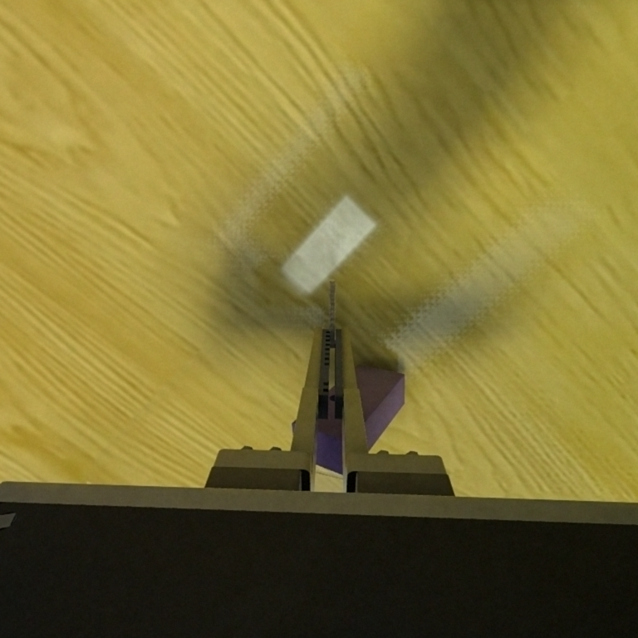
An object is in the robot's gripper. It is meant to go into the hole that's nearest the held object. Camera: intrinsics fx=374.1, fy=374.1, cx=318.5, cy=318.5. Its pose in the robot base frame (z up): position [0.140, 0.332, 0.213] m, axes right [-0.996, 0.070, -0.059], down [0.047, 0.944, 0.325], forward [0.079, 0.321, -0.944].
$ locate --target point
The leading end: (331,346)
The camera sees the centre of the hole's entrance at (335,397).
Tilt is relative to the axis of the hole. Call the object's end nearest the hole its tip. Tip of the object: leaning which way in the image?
Left
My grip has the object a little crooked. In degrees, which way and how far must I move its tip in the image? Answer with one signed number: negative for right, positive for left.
-4°
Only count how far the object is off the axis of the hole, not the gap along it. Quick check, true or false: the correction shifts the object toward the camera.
True
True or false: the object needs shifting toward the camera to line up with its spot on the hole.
True
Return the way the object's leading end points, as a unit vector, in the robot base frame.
[0.07, 0.99, -0.11]
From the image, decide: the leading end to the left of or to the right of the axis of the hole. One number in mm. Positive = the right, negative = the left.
0
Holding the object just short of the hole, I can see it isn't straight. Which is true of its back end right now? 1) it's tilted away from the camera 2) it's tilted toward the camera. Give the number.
2
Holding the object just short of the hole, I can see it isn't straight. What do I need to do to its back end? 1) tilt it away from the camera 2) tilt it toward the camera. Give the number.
1
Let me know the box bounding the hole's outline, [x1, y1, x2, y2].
[329, 394, 341, 401]
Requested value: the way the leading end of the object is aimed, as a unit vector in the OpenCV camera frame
[0.01, 0.90, 0.43]
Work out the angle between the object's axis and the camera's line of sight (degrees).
60
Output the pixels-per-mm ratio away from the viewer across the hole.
1.0
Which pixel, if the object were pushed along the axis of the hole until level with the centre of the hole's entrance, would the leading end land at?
(334,394)
